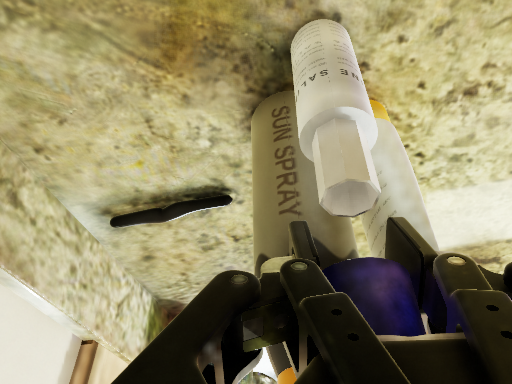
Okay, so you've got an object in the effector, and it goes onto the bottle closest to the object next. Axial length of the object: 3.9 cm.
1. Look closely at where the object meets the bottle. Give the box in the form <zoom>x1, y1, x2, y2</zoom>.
<zoom>220, 100, 470, 350</zoom>
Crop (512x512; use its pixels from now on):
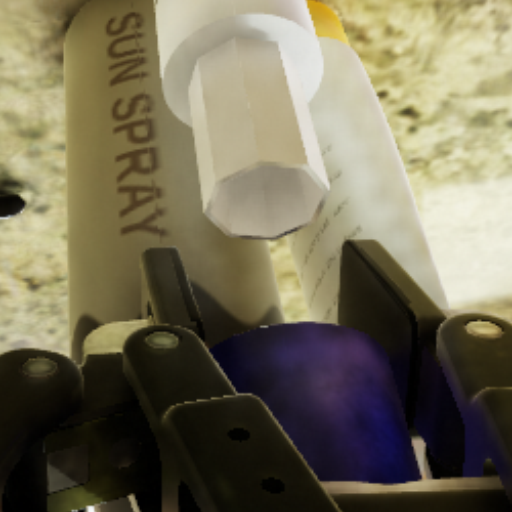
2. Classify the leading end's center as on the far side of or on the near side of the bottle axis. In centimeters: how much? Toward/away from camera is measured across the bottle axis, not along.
1.27 cm to the far side
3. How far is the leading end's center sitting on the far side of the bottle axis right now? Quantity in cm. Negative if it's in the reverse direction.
1.27
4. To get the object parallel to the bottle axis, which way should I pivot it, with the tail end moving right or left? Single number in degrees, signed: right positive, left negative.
-0.9
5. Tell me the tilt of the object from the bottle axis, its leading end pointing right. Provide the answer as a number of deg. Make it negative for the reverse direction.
-0.9
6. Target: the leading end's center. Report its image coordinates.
[285, 375]
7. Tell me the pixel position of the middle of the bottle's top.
[266, 203]
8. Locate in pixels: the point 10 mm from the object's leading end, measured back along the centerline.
[296, 428]
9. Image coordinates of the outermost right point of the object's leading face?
[388, 360]
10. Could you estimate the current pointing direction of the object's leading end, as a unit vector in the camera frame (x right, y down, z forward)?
[-0.01, -0.73, 0.68]
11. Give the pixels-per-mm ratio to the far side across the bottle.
3.4
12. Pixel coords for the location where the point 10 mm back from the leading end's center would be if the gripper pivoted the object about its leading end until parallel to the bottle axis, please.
[295, 428]
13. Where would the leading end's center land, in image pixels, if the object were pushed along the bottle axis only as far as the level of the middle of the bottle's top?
[261, 245]
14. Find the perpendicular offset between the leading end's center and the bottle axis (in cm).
1.30
